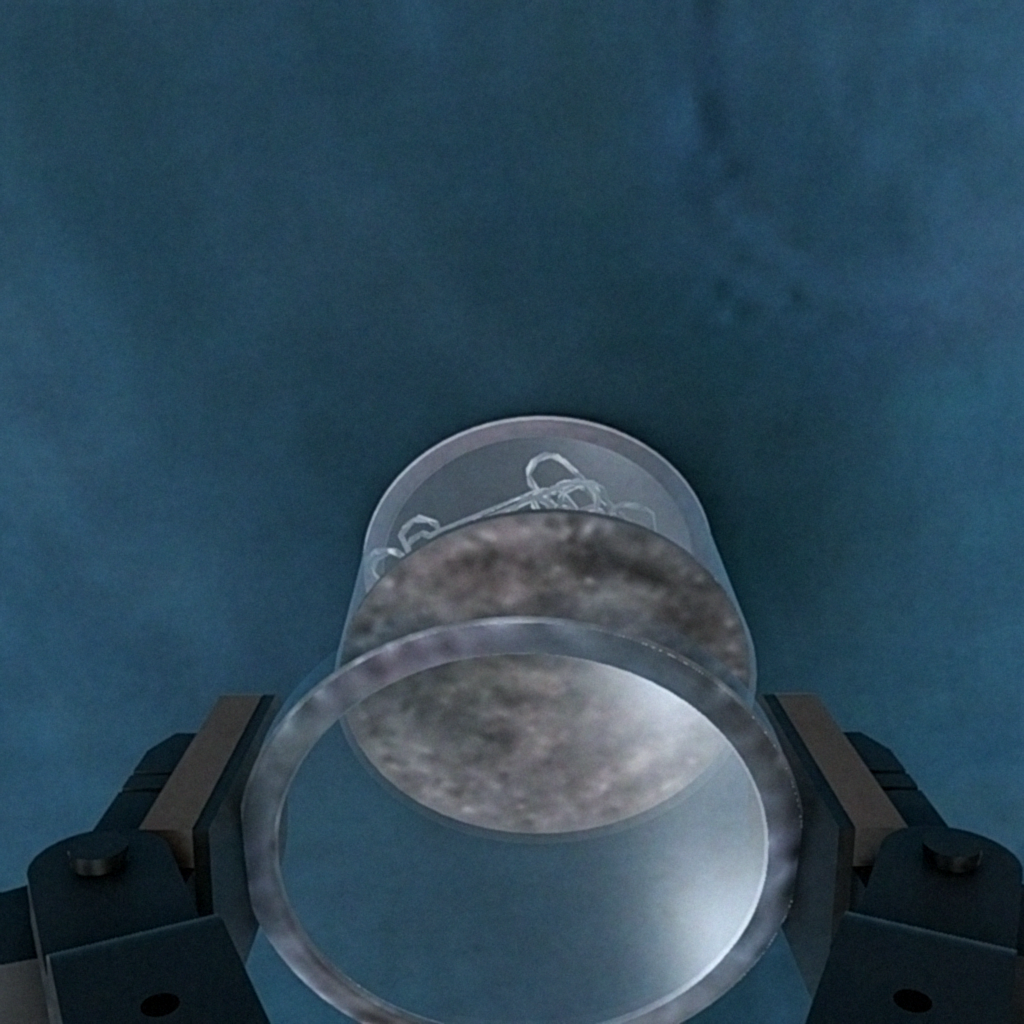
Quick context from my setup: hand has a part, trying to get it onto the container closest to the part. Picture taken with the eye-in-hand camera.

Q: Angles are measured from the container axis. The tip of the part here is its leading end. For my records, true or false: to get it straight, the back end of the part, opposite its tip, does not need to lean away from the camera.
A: False

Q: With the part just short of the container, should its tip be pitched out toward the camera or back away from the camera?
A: Out toward the camera

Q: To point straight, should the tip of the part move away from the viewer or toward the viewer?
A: toward

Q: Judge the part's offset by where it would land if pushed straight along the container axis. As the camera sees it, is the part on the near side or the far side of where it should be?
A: the near side

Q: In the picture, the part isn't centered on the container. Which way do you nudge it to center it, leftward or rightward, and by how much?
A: Rightward, 4 mm
